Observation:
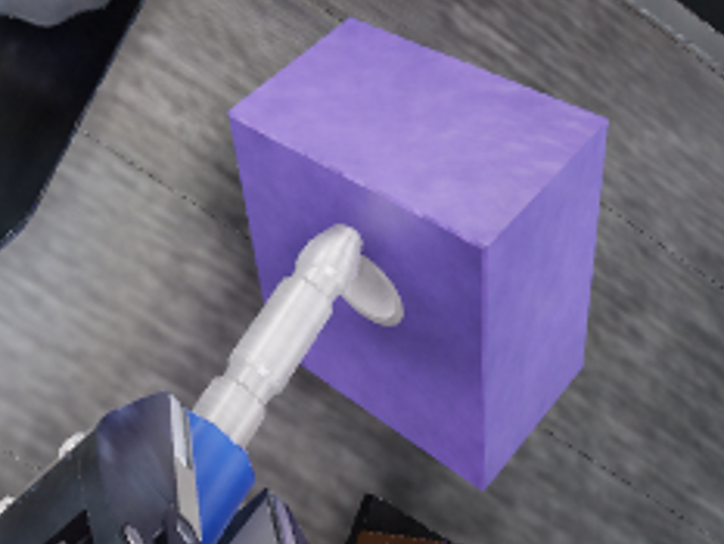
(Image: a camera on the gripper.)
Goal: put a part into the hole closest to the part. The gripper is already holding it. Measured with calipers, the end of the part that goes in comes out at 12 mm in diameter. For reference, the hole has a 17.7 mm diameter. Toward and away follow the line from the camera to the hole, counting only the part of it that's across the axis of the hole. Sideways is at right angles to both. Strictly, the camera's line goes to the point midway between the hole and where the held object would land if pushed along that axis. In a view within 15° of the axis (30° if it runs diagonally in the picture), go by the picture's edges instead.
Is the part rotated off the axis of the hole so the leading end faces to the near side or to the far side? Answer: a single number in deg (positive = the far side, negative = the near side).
1
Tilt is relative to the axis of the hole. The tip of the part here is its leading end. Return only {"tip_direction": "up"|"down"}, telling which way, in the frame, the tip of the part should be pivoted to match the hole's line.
{"tip_direction": "down"}
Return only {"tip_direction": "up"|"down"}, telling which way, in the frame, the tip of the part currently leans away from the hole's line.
{"tip_direction": "up"}
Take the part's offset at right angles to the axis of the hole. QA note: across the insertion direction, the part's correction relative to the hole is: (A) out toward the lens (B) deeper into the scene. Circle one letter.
B
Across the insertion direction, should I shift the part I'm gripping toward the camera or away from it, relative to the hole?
I should shift it away from the camera.
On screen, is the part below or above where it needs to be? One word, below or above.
above
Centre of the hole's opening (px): (363, 286)
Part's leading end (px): (348, 234)
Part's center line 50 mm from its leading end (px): (221, 424)
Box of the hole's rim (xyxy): [333, 254, 395, 318]
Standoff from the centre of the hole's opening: 2 mm
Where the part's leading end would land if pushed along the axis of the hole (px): (354, 228)
